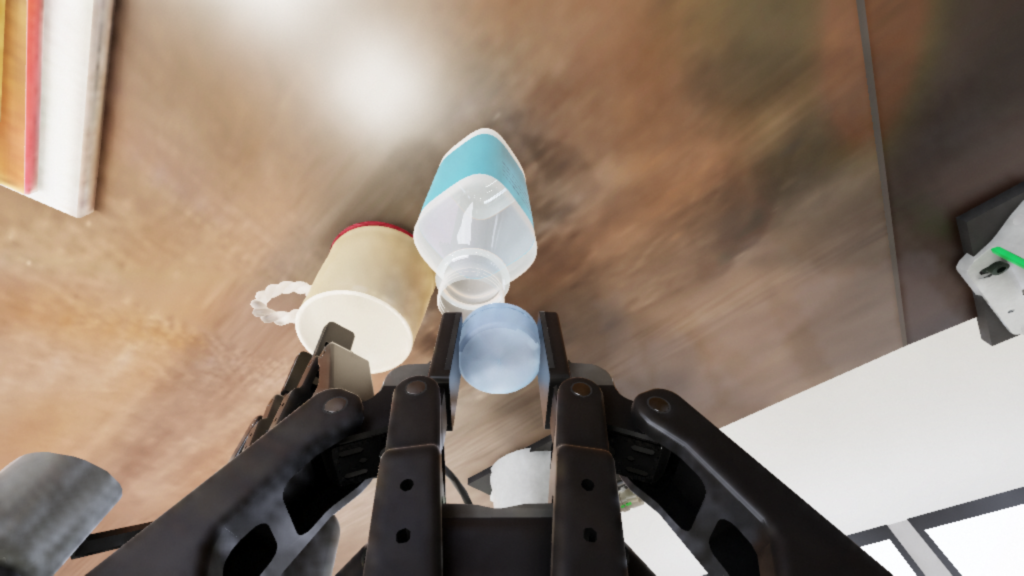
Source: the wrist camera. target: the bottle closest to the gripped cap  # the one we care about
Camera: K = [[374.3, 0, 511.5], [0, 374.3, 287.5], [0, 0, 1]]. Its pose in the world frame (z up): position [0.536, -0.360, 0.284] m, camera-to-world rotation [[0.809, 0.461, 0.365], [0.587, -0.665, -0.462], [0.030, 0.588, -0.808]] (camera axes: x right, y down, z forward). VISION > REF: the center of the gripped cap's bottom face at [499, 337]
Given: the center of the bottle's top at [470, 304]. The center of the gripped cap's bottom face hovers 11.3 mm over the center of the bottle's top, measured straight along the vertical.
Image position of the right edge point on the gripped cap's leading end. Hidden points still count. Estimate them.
[539, 339]
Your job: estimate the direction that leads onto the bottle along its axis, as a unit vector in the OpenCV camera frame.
[-0.03, -0.59, 0.81]
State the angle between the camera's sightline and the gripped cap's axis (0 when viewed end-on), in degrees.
31°
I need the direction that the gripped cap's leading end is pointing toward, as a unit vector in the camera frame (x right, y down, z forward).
[-0.04, -0.40, 0.92]
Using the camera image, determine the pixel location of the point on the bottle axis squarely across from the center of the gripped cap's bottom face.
[469, 323]
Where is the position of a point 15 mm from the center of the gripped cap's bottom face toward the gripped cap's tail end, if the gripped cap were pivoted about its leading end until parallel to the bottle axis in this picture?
[499, 367]
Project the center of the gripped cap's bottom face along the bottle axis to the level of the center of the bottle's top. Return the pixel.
[499, 318]
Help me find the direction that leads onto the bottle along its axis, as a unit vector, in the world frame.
[0.00, 0.00, -1.00]
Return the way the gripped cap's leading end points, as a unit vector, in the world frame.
[0.12, -0.18, -0.98]
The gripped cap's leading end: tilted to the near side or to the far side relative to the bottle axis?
far side
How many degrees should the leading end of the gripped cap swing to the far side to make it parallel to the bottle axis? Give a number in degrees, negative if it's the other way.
-12
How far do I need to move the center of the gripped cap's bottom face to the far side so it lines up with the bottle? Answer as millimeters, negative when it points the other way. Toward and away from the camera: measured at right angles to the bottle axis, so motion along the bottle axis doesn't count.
-7.0
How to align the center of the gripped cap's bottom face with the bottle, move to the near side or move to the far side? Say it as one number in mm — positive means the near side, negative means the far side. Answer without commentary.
+7.0
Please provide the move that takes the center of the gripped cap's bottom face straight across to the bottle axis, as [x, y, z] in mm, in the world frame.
[-13.7, -0.2, 0.0]
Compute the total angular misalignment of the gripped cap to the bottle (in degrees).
12°
